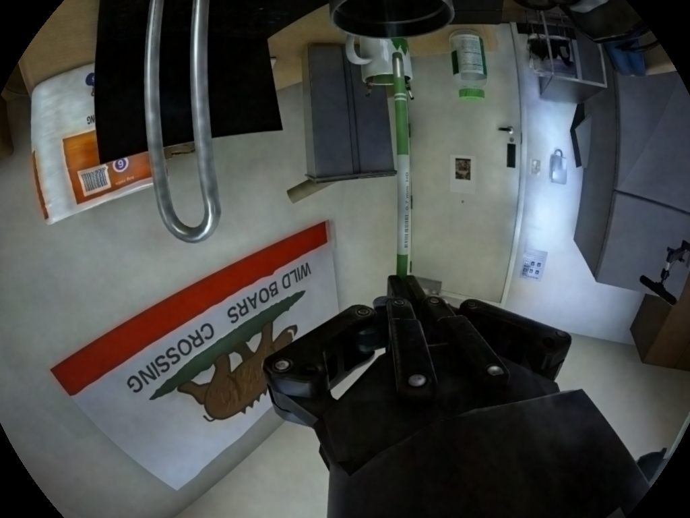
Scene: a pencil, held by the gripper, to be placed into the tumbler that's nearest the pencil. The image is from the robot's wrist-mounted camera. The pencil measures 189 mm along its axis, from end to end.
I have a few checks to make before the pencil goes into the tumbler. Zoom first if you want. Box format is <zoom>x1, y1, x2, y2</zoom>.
<zoom>270, 0, 480, 210</zoom>
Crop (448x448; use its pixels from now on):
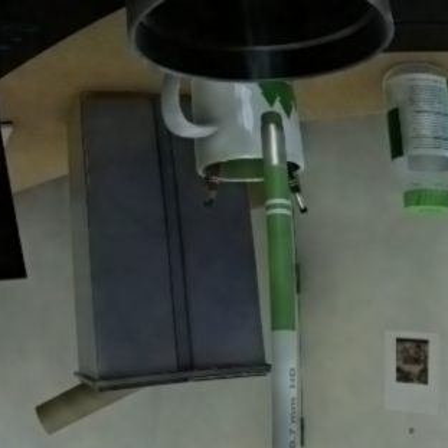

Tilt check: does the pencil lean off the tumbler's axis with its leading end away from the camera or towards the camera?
away

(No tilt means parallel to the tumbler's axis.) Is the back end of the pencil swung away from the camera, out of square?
No

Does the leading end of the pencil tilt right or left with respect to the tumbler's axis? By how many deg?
right, 1°

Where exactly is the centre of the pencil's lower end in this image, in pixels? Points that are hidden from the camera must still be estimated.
[271, 114]

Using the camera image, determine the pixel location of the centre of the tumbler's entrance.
[261, 38]

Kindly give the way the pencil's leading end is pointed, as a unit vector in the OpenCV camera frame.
[-0.03, -0.96, -0.27]

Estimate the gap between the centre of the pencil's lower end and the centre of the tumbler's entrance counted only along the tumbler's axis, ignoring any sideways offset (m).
0.0280 m

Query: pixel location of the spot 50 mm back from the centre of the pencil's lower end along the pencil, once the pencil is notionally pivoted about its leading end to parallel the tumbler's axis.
[283, 272]

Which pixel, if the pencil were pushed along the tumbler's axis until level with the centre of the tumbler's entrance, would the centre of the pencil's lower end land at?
[261, 36]
